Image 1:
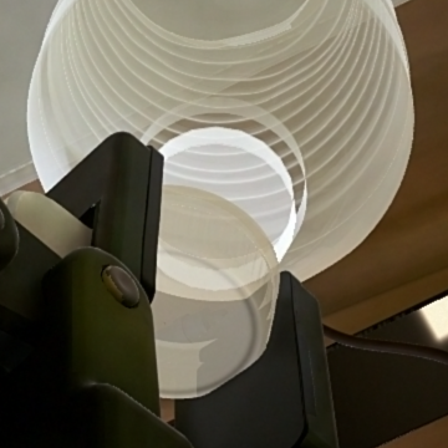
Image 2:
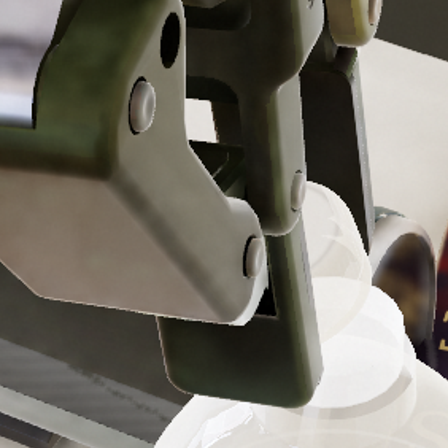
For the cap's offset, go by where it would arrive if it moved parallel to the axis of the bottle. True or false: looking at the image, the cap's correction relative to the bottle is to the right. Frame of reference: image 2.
True
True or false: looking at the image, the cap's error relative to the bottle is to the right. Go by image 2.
False
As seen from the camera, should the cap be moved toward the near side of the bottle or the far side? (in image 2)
near
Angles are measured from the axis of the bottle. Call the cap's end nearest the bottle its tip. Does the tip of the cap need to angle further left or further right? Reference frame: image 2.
Further left
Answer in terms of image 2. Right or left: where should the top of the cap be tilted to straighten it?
right
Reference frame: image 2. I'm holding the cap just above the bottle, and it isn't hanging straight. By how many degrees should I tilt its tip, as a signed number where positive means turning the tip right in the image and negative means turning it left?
-13°
